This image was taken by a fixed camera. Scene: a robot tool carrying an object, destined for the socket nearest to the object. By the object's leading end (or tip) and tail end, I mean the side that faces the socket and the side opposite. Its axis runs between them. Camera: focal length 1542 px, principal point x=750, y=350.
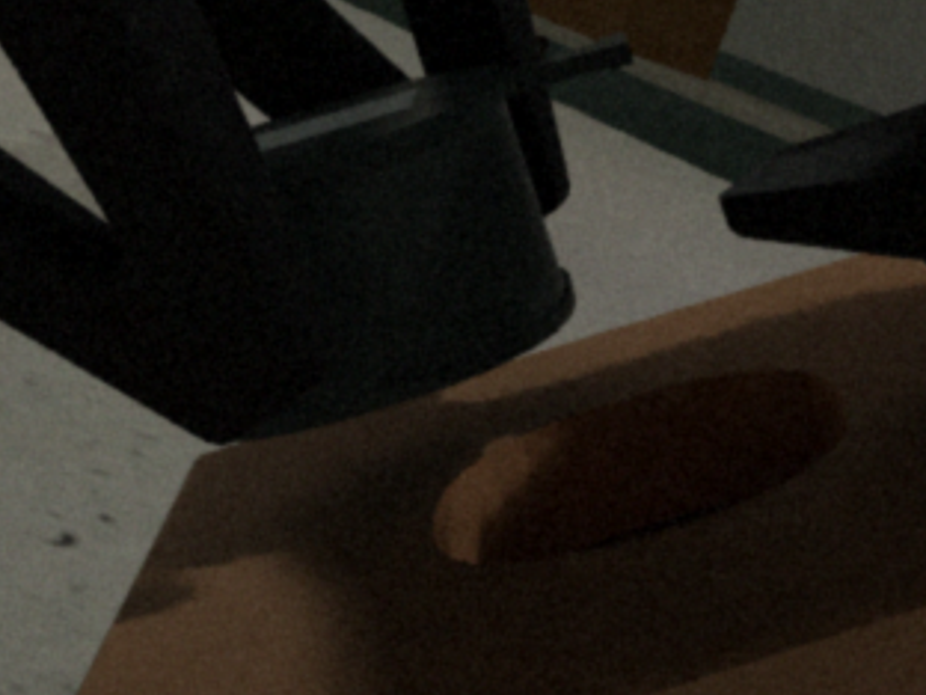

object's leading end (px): x=391, y=355
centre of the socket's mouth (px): x=639, y=458
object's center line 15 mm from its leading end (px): x=329, y=191
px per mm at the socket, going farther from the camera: 4.7
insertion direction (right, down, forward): [0.26, 0.91, 0.33]
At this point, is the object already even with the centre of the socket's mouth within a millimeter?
no
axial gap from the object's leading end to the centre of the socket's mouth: 9.9 mm
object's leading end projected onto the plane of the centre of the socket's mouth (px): x=428, y=457
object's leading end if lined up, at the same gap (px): x=603, y=344
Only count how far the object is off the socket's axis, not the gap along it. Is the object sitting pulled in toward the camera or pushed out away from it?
Pushed out away from the camera, 16.6 mm.
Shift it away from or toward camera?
Toward
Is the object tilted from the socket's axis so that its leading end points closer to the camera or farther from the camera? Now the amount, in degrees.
1° farther
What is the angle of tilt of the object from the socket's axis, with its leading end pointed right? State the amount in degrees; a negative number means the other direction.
1
